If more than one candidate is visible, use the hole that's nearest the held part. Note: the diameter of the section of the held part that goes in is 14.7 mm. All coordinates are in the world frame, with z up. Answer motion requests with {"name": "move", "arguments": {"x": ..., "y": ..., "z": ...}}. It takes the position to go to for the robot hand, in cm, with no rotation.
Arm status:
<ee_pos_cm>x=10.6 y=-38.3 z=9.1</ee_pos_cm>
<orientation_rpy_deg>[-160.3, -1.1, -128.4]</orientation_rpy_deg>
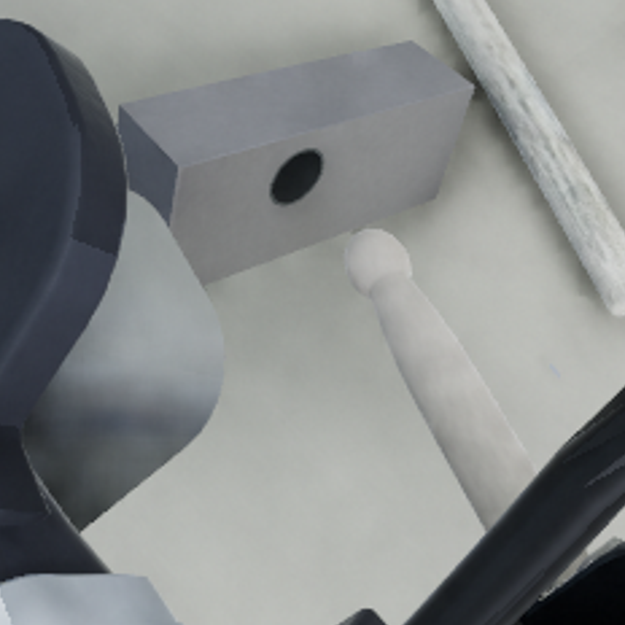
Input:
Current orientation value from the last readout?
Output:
[-160.3, -1.1, -128.4]
